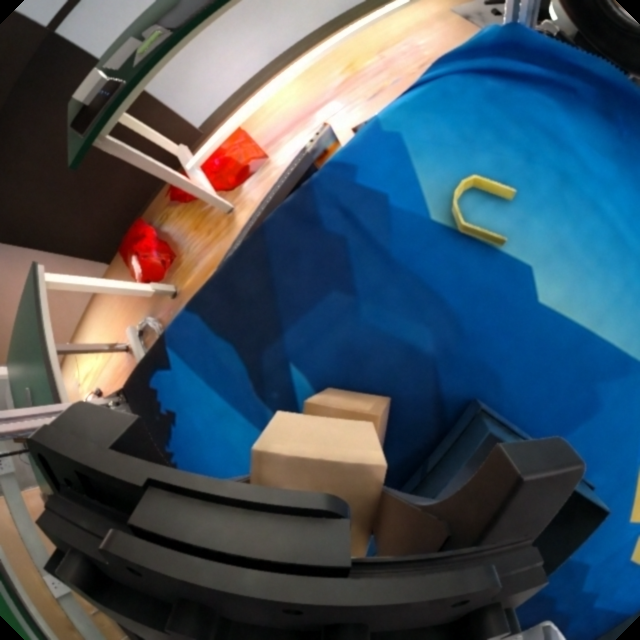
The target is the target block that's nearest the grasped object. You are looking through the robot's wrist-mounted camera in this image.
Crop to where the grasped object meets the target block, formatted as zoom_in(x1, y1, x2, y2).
zoom_in(240, 350, 460, 570)
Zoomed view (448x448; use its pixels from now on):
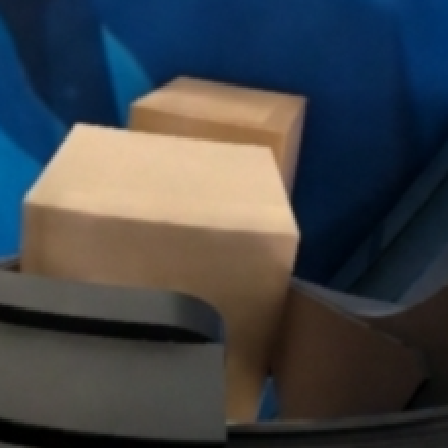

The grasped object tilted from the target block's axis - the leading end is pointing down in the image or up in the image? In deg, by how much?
2° up

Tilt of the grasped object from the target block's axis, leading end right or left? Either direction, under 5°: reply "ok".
Left

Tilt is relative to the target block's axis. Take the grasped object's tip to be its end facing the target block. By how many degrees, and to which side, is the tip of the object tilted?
17° to the left

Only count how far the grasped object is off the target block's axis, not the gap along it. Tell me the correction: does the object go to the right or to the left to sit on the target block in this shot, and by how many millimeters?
To the left, 1.2 millimeters

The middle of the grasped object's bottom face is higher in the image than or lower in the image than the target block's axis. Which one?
Higher

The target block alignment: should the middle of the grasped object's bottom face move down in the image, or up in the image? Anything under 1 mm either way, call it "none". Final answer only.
Down
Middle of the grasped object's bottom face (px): x=162, y=224
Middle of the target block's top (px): x=196, y=191
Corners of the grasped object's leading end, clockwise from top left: x=76, y=123, x=271, y=146, x=241, y=309, x=63, y=287
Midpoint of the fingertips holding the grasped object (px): x=147, y=278
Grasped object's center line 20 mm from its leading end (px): x=158, y=253
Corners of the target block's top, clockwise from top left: x=129, y=102, x=287, y=131, x=262, y=274, x=116, y=239
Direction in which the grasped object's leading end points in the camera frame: [0.06, 0.01, 1.00]
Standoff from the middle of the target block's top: 40.2 mm
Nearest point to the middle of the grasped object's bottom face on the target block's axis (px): x=158, y=233
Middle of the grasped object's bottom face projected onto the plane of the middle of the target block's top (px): x=199, y=183
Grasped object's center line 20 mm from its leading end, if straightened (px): x=138, y=249
